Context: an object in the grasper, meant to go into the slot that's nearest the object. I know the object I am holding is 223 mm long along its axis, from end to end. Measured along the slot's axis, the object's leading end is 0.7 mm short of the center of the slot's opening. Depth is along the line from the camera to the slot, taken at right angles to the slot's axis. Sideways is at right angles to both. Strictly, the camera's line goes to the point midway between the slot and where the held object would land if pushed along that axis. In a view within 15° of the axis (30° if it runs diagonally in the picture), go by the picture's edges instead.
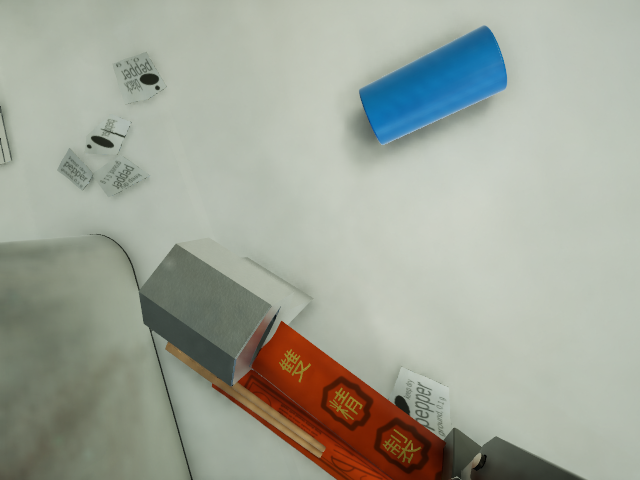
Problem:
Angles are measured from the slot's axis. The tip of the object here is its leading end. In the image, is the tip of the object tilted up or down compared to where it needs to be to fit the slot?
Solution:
up
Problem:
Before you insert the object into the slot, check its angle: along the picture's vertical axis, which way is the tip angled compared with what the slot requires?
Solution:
Up
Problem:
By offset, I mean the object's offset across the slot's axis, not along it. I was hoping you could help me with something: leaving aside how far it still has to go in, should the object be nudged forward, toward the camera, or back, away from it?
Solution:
forward
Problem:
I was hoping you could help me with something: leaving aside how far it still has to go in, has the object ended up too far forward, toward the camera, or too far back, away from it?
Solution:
back
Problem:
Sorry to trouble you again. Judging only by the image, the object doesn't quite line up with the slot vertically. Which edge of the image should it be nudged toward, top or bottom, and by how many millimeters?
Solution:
Top, 2 mm
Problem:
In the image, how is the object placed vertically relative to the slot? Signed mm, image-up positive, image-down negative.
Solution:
-2 mm
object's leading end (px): (264, 343)
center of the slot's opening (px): (264, 337)
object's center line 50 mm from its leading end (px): (359, 417)
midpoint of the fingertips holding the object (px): (451, 474)
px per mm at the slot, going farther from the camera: 0.5
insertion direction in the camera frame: [-0.84, -0.49, 0.22]
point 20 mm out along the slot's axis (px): (303, 363)
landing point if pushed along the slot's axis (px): (263, 342)
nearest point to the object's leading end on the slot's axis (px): (265, 338)
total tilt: 4°
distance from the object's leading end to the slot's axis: 6 mm
